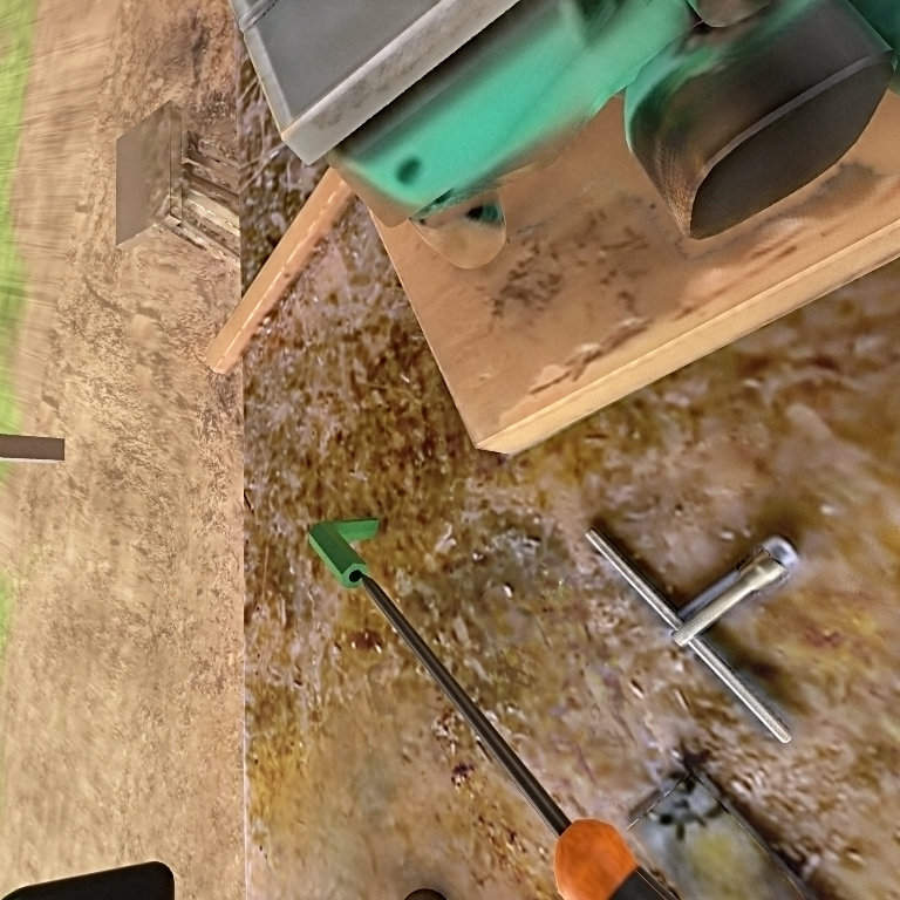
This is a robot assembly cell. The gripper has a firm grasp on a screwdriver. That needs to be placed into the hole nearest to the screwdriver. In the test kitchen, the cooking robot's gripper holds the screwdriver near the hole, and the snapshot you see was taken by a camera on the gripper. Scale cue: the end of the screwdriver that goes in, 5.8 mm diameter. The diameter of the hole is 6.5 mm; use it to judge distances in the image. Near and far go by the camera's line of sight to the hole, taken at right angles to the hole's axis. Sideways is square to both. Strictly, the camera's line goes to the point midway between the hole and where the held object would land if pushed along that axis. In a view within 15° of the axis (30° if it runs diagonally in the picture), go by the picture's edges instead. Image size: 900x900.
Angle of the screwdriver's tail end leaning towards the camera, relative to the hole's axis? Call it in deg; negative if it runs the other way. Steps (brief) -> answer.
If it were straight, the screwdriver would be seen about 40° from end-on
It's seen about 48° from end-on
Its tail end leans 48 - 40 = 8° further from the camera, so its leading end points nearer to the camera
So: -8
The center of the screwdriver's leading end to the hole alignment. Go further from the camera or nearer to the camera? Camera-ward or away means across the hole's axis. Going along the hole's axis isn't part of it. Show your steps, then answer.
Leading end at (361, 574), hole at (355, 576)
Gap along the axis ≈ 3.6 mm
Pushed straight in, it lands at (358, 570)
Its miss has a component of 2.6 px nearer to the camera
Scale that way ≈ 1.67 px/mm
Offset = 2.6 / 1.67 = 1.6 mm
So: Further
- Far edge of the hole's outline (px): (358, 580)
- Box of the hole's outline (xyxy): [349, 569, 361, 582]
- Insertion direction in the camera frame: [-0.55, -0.30, 0.78]
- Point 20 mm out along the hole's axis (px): (374, 598)
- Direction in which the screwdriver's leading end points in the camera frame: [-0.59, -0.41, 0.70]
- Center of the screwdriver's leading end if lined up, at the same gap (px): (358, 579)
